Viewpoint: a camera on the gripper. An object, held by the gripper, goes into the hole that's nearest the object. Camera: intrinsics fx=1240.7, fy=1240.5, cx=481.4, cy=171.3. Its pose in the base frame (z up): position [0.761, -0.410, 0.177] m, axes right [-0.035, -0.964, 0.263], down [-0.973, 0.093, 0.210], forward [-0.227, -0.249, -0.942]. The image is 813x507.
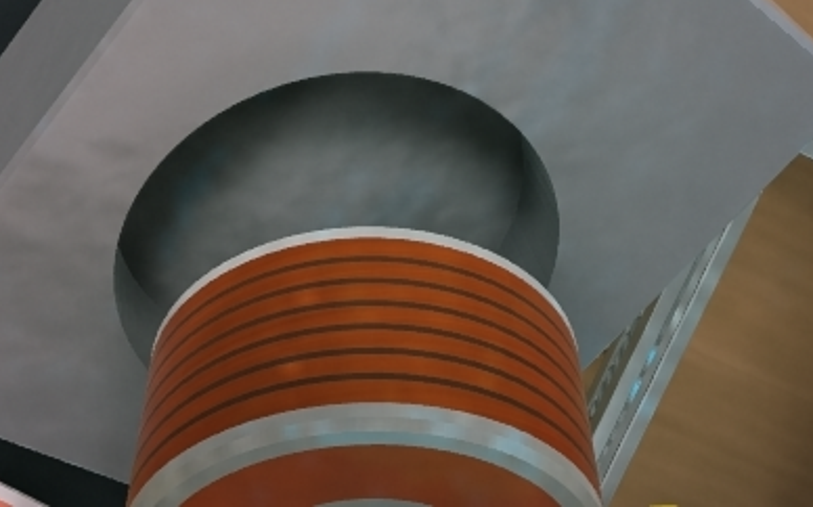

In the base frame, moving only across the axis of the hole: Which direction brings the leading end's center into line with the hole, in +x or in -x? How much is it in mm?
7 mm +x
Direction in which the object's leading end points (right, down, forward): [-0.07, -0.66, 0.75]
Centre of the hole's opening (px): (346,269)

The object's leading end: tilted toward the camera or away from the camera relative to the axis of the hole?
Toward

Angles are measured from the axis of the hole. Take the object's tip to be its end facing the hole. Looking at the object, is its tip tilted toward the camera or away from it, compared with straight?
toward

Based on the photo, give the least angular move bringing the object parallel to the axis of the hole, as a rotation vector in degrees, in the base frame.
[10, 8, 4]
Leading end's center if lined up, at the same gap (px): (361,322)

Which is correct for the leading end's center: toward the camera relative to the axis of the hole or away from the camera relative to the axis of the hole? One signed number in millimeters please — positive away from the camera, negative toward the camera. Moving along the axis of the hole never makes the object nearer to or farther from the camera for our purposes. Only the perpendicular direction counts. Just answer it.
7

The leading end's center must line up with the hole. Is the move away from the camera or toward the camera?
Toward
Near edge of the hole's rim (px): (293,81)
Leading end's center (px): (367,373)

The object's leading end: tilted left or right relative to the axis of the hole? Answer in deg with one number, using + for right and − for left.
11.9
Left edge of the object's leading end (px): (160,401)
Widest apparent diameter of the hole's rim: 453 px
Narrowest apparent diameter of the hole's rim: 352 px
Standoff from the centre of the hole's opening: 9 mm

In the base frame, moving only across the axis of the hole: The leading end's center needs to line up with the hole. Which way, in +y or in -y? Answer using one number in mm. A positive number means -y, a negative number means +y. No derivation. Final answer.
-1

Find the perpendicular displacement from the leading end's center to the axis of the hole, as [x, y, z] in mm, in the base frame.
[6.6, 0.7, 2.5]
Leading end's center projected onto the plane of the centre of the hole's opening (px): (352,320)
